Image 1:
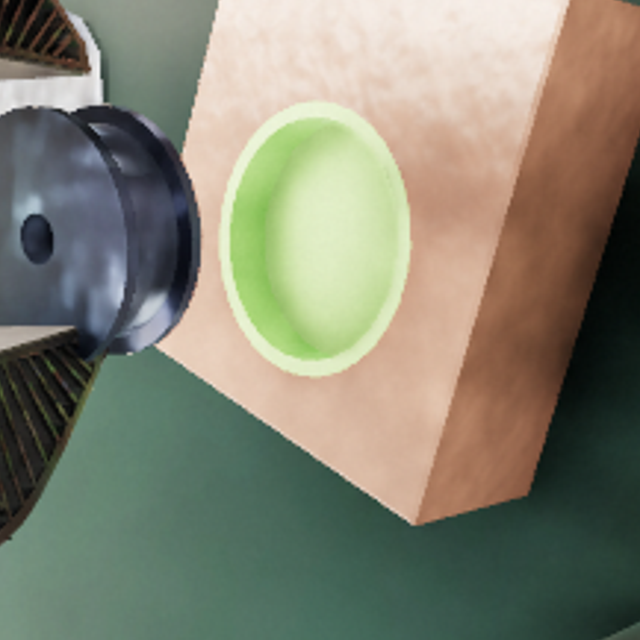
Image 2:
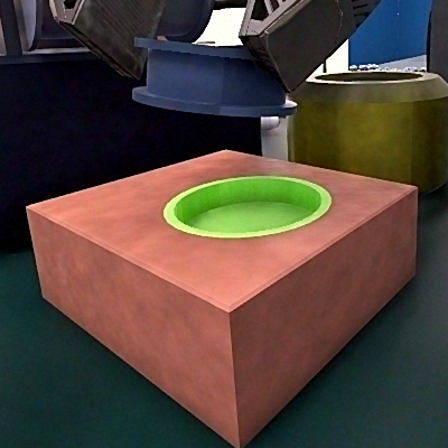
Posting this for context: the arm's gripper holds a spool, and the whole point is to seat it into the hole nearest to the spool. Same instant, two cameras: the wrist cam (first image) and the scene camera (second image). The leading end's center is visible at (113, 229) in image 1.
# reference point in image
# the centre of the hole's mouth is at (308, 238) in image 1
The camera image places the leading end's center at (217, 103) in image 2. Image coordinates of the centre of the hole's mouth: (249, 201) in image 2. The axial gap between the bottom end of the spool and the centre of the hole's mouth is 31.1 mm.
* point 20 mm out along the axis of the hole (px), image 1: (216, 237)
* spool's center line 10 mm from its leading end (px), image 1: (60, 235)
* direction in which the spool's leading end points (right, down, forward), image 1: [0.53, -0.08, 0.85]
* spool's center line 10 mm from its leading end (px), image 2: (220, 64)
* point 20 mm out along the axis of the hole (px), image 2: (245, 135)
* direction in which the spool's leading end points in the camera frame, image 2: [-0.11, 0.98, 0.19]
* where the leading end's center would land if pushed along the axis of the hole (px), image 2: (226, 216)
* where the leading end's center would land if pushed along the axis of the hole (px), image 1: (262, 231)
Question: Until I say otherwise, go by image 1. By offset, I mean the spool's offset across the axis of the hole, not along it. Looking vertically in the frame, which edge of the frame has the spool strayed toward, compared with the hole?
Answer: The top edge
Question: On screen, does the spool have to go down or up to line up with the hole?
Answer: Down
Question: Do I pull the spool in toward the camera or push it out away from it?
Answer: Pull it in toward the camera, 12 mm.
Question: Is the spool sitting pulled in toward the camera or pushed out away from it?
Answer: Pushed out away from the camera, 12 mm.
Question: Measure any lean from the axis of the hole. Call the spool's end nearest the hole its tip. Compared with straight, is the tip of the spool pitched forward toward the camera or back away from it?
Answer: The tip is pitched back away from the camera.
